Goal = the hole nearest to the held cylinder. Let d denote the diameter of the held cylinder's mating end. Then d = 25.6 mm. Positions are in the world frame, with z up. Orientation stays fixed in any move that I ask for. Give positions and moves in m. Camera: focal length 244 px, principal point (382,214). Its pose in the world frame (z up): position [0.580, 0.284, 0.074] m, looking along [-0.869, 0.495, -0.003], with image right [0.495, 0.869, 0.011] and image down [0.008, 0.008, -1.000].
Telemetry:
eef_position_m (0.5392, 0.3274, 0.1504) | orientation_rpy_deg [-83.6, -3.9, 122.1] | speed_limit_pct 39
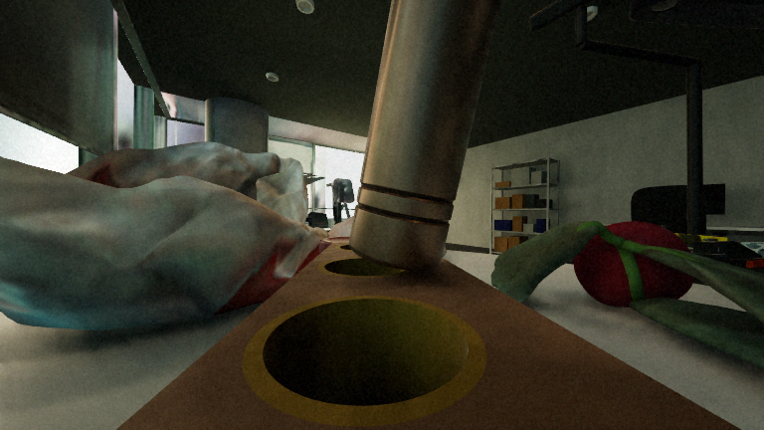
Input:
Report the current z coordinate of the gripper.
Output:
0.1504
